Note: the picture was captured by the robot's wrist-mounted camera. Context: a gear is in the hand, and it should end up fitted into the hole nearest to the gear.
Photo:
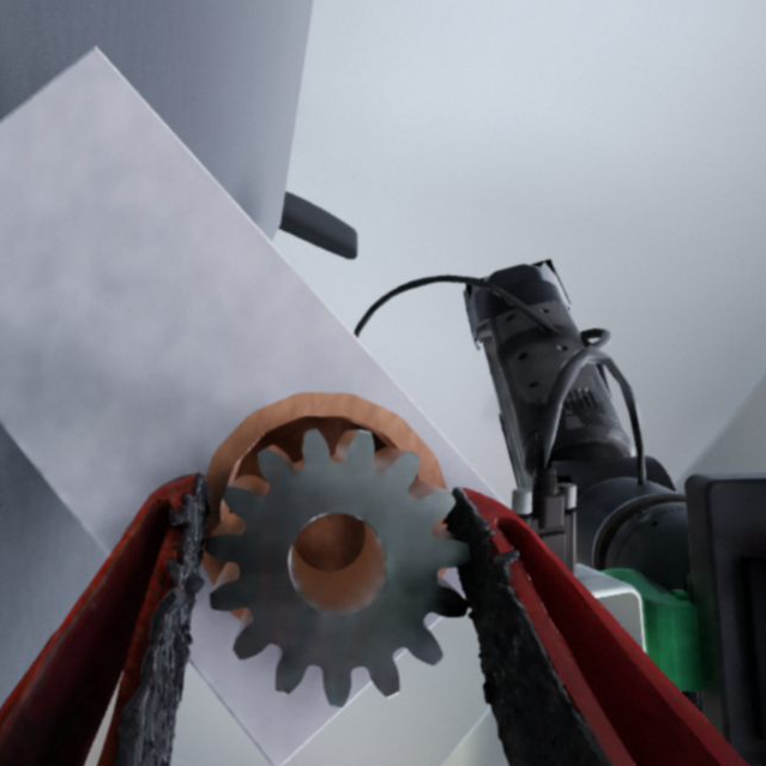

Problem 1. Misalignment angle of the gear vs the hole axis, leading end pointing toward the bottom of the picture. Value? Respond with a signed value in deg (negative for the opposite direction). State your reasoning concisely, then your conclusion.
Leading end at [328, 533]
20 mm back along its center line: [335, 555]
If it were straight, that would be at [336, 558]
The difference has a component of 3.2 px toward the top of the picture
At about 6.17 px/mm, that's 3.2 / 6.17 = 0.5 mm
Its back end leans asin(0.5 / 20) = 1° that way, so its leading end points toward the bottom of the picture
=> 1
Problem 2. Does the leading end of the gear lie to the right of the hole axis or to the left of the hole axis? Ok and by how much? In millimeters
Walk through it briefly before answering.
Leading end at [328, 533], hole at [324, 519]
Gap along the axis ≈ 1.8 mm
Pushed straight in, it lands at [327, 531]
Its miss has a component of 3.6 px to the right
Scale that way ≈ 4.78 px/mm
Offset = 3.6 / 4.78 = 0.8 mm
=> Right, 0.8 mm
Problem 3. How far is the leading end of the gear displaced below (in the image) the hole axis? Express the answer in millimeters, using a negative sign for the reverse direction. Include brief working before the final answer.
Leading end at [328, 533], hole at [324, 519]
Gap along the axis ≈ 1.8 mm
Pushed straight in, it lands at [327, 531]
Its miss has a component of 11.3 px toward the bottom of the picture
Scale that way ≈ 4.92 px/mm
Offset = 11.3 / 4.92 = 2.3 mm
=> 2.3
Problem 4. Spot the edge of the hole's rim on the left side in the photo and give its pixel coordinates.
[219, 519]
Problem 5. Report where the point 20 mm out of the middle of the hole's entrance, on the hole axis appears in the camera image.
[331, 541]
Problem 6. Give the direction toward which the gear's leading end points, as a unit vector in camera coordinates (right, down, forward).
[0.02, 0.14, 0.99]
